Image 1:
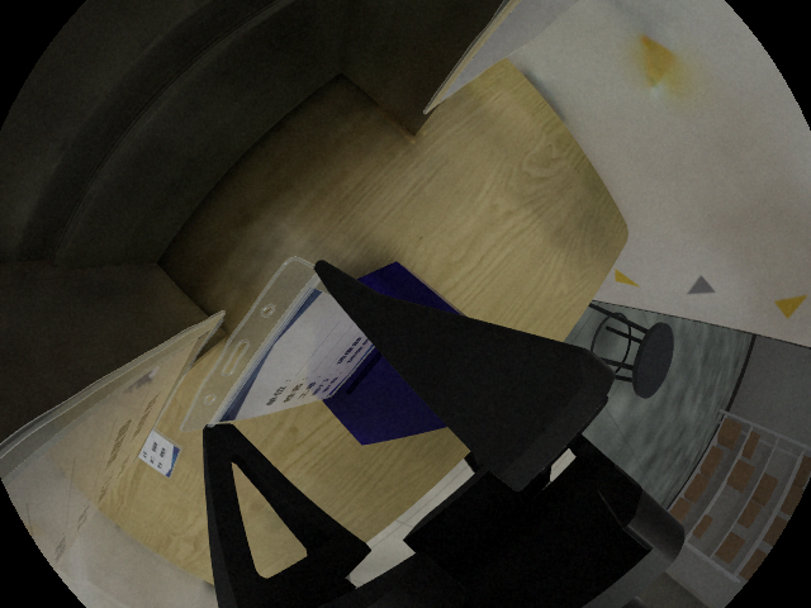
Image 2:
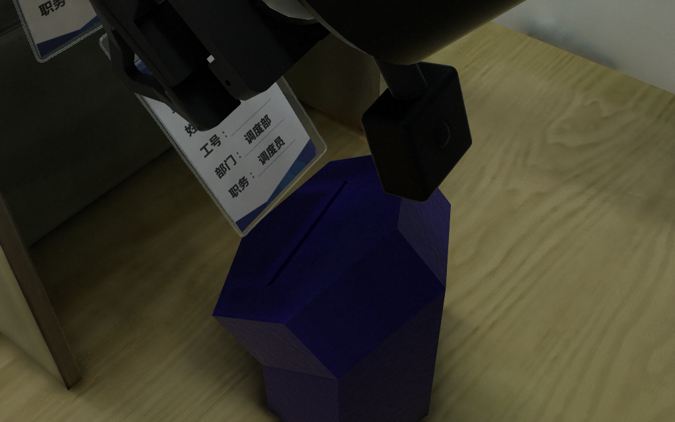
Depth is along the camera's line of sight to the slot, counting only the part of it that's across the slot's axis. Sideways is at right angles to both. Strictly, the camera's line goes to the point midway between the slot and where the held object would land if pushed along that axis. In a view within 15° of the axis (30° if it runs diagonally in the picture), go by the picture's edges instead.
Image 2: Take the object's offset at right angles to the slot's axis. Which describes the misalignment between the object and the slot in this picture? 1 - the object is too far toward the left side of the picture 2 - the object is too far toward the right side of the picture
2
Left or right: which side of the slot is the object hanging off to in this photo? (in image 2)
right
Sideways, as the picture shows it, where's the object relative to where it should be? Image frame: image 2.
Too far right
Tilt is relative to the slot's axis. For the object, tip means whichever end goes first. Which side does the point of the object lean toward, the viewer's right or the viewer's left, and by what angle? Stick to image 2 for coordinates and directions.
The viewer's left, 7°
